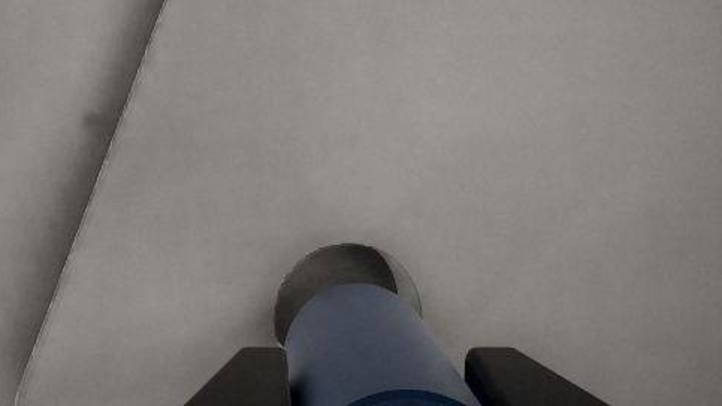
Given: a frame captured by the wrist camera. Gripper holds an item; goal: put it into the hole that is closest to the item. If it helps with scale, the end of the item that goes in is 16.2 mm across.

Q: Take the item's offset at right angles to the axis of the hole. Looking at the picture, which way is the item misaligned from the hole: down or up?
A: Down
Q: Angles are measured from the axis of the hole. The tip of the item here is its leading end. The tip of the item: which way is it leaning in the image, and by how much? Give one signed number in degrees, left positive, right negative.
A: -5°
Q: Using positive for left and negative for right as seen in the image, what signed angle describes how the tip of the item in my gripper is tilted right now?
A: -5°
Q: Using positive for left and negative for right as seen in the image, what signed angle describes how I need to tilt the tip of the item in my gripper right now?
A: 5°
